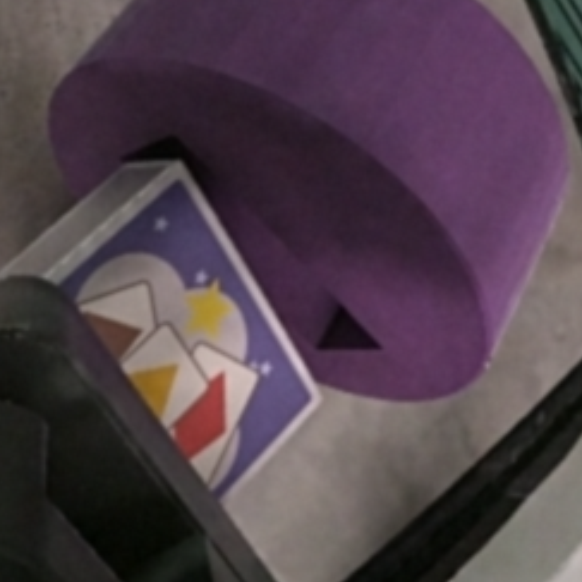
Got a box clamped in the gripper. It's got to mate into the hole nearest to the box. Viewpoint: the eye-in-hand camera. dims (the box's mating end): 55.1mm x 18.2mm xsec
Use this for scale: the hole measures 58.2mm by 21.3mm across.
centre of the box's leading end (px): (231, 281)
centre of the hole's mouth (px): (253, 253)
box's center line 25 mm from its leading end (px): (136, 372)
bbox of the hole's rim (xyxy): [118, 133, 384, 350]
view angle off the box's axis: 66 degrees
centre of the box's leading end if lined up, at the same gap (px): (234, 283)
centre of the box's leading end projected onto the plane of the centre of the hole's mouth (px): (251, 251)
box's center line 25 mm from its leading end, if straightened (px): (157, 390)
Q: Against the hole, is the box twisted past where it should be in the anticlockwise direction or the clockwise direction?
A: clockwise
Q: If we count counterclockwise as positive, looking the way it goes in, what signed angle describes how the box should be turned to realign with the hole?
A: 9°
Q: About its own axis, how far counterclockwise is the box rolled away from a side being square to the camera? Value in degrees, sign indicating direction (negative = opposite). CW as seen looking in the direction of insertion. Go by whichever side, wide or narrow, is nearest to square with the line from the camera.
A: -28
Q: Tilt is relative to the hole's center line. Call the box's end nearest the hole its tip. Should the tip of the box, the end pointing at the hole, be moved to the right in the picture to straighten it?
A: No
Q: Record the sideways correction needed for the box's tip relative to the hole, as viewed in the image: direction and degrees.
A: Left, 11°
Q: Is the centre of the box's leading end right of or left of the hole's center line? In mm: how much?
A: left, 0.6 mm
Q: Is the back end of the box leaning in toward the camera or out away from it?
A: toward
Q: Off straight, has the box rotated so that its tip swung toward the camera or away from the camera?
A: Away from the camera
